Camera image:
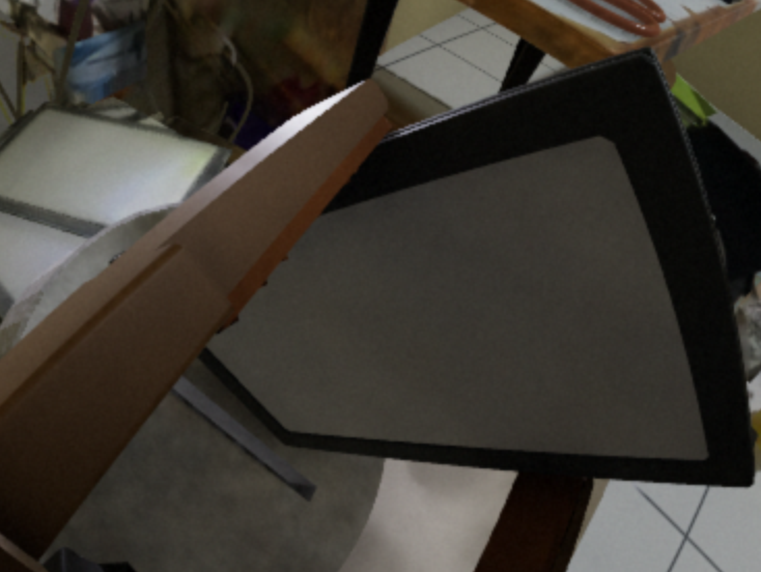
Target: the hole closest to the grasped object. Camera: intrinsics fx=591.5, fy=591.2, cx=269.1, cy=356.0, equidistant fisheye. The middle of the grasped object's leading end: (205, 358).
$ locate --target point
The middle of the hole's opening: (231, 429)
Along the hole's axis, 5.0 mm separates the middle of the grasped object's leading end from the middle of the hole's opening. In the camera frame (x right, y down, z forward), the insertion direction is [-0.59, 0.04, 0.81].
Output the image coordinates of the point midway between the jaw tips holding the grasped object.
(480, 332)

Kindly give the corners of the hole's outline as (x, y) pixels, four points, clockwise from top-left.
(138, 338), (317, 487), (309, 502), (127, 355)

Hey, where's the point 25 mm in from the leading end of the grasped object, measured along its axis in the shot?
(266, 354)

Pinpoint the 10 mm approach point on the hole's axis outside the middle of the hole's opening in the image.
(253, 431)

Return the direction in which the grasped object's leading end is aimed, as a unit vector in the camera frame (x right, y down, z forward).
[-0.60, 0.04, 0.80]

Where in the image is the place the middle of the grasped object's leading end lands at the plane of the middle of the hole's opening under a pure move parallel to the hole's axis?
(195, 359)

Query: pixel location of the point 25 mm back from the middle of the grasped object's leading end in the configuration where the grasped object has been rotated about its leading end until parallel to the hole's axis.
(265, 353)

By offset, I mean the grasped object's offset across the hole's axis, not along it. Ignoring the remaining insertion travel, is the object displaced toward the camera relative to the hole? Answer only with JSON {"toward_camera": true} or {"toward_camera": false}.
{"toward_camera": true}

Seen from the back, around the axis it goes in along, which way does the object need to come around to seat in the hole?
Counterclockwise

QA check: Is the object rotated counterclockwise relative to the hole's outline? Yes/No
No

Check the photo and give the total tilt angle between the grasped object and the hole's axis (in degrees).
0.8
